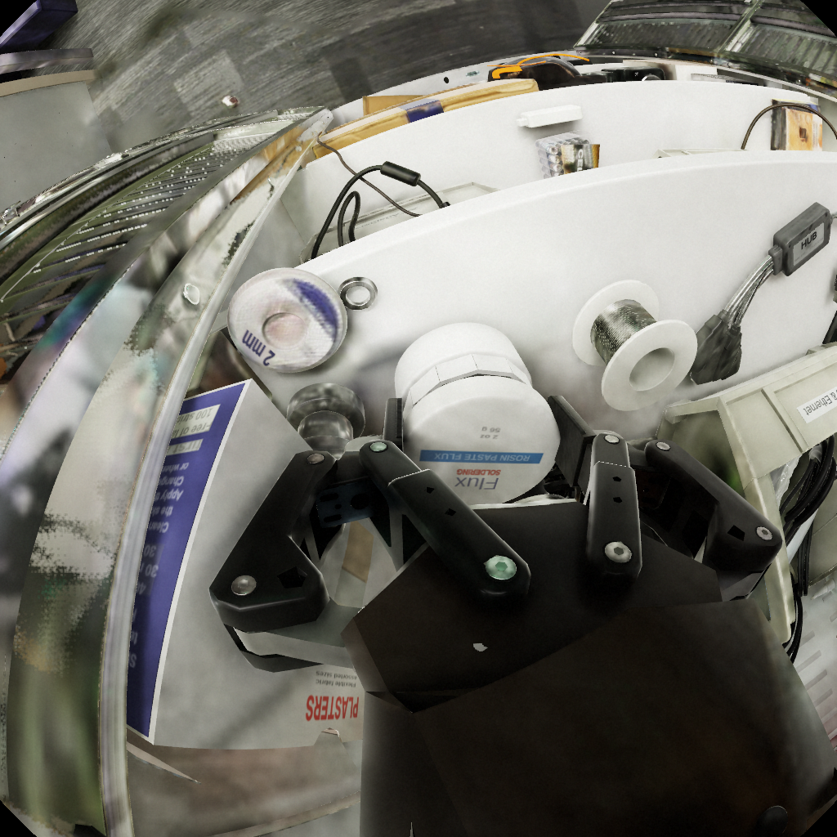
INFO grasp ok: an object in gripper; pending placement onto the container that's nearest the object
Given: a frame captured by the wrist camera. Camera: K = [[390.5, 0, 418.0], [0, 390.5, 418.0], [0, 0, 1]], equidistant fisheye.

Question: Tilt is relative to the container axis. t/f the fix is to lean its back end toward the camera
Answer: false

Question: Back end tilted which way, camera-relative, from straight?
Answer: Toward the camera.

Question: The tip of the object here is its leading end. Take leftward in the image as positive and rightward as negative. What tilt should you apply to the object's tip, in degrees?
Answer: 4°

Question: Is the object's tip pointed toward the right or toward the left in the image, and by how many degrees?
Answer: Toward the right, 4°

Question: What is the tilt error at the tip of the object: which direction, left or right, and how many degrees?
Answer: Right, 4°
